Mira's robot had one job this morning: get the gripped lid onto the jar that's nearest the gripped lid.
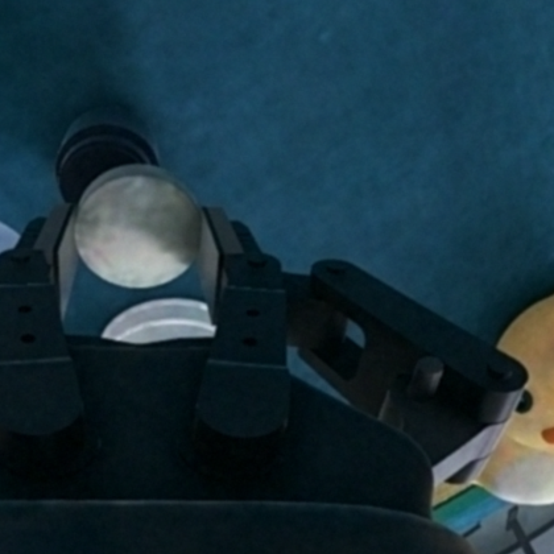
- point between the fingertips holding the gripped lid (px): (137, 240)
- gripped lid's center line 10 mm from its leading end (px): (138, 235)
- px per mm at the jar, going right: 2.8
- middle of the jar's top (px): (105, 187)
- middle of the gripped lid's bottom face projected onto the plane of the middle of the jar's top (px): (138, 192)
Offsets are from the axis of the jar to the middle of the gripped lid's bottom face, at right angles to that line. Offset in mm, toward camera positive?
-1.1 mm
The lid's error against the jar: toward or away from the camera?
Away
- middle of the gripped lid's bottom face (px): (138, 220)
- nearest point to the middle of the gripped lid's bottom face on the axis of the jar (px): (101, 215)
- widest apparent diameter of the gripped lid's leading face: 123 px
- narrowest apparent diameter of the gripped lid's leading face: 108 px
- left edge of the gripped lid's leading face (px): (77, 215)
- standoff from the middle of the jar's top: 20.1 mm
